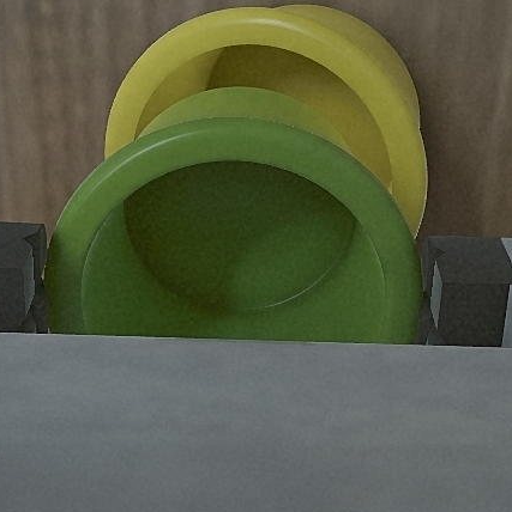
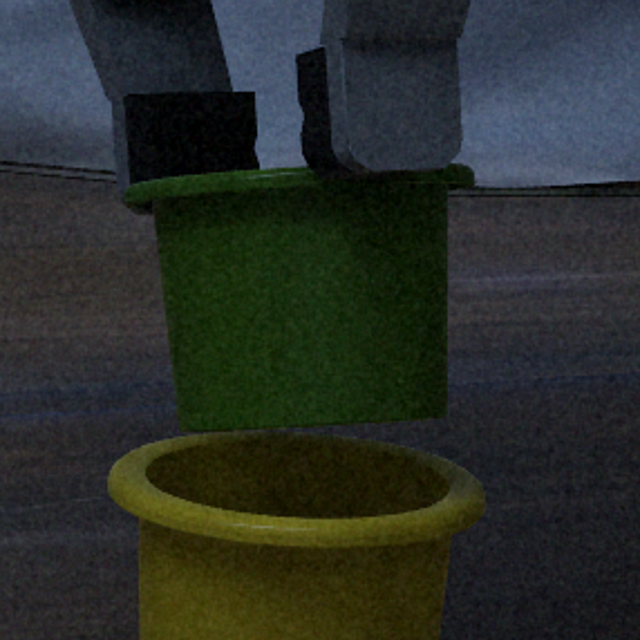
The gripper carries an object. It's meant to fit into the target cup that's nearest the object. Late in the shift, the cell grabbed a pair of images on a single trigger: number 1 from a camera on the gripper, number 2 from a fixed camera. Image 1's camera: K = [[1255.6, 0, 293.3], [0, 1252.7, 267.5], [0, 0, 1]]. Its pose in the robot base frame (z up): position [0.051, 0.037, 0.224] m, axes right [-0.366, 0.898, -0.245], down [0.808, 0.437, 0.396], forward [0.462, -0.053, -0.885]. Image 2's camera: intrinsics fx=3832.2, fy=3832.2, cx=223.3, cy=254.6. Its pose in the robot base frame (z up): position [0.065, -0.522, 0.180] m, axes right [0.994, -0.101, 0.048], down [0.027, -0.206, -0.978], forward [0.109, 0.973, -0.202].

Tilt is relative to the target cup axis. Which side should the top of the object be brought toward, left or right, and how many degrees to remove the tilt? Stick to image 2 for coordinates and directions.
Right, 6°

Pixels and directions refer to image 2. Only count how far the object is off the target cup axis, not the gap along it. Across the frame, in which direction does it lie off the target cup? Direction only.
right

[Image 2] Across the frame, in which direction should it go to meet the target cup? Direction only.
left

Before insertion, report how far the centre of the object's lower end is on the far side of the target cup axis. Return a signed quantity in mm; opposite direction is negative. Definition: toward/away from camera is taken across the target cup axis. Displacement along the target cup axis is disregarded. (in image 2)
0.2

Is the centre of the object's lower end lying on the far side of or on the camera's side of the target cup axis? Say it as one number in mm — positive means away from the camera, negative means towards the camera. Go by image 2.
0.2

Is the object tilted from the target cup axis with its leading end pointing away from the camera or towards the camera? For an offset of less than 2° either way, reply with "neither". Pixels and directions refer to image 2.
towards

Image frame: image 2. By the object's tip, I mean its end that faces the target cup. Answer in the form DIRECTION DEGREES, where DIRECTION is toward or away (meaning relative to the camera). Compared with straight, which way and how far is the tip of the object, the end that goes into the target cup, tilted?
toward 13
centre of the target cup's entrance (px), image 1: (258, 177)
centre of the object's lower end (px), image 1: (241, 203)
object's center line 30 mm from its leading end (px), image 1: (234, 285)
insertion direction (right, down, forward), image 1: [0.25, -0.40, 0.89]
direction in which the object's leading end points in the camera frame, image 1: [-0.01, -0.42, 0.91]
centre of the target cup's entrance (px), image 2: (297, 475)
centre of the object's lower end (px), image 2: (313, 425)
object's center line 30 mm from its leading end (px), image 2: (301, 219)
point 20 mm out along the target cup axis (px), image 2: (304, 342)
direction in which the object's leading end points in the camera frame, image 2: [0.06, 1.00, -0.03]
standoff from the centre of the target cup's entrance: 7.7 mm
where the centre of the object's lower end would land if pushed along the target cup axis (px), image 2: (310, 475)
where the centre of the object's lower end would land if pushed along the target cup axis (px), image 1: (254, 187)

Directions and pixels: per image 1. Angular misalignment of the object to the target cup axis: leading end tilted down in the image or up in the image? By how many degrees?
up, 1°
